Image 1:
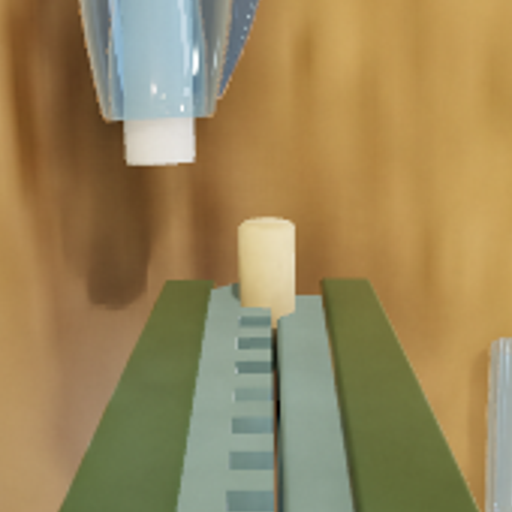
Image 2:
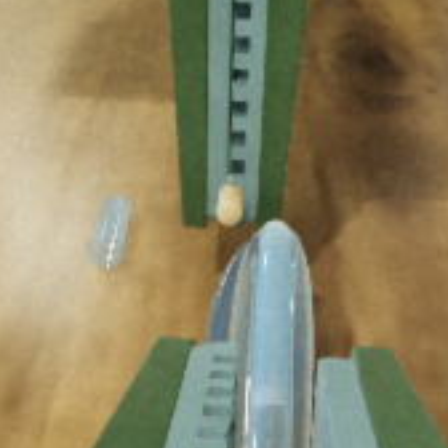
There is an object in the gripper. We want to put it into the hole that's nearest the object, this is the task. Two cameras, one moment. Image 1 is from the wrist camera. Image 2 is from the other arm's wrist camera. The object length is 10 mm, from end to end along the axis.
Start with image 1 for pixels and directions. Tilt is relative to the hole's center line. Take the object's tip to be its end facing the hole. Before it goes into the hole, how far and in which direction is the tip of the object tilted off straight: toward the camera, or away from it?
6° toward the camera
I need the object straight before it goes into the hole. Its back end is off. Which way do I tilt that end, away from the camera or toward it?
Toward the camera.
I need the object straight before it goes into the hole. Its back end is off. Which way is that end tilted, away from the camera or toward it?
Away from the camera.
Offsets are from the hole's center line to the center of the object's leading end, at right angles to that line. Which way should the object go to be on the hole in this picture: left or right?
left
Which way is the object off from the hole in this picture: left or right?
right
